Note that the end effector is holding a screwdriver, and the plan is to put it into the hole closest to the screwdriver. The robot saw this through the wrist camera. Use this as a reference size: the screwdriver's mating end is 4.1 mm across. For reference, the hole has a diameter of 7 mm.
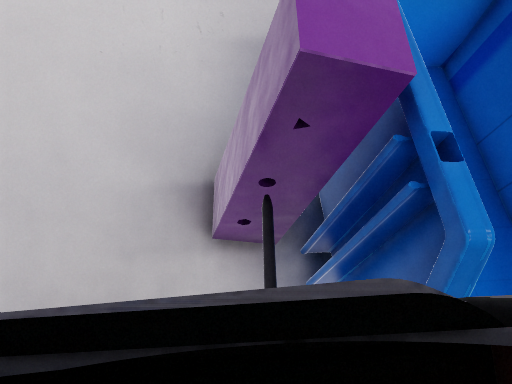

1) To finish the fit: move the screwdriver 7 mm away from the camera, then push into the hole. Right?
No. Tilt the screwdriver's rear end 8° away from the camera, pivoting on its leading end. Then make that move, and guide it straight in.
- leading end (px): (266, 195)
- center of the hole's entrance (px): (267, 182)
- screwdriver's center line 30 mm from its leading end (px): (269, 266)
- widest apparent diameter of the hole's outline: 17 px
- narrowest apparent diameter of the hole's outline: 9 px
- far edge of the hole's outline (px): (267, 187)
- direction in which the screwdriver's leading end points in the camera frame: [-0.02, -0.79, 0.62]
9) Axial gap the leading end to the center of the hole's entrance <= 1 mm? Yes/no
no
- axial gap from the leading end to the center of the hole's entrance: 9 mm
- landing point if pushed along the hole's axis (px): (266, 173)
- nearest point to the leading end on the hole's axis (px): (267, 203)
